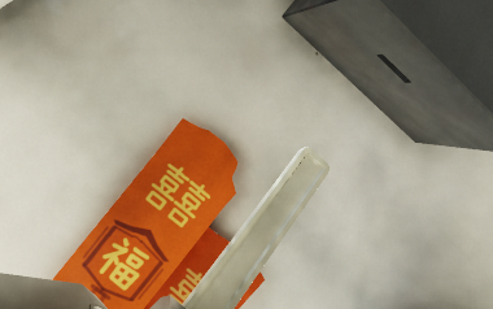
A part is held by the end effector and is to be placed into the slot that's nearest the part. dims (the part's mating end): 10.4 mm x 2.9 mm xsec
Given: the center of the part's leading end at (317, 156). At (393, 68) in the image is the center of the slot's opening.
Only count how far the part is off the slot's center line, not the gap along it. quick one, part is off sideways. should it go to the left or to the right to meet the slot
to the right

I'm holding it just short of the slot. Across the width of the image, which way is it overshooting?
To the left.

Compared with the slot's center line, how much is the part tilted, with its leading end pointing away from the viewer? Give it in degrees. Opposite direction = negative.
10.9

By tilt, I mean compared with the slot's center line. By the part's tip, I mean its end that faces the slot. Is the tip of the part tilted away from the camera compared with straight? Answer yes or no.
yes

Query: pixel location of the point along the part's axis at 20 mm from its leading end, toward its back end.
(274, 216)

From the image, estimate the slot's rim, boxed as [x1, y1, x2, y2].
[376, 53, 411, 82]

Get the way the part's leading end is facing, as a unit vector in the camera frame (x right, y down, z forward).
[0.56, -0.77, 0.32]

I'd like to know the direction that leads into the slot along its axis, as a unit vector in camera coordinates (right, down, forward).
[0.61, -0.78, 0.13]

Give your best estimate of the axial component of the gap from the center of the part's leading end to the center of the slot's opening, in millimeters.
32

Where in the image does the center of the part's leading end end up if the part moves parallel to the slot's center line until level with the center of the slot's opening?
(389, 64)
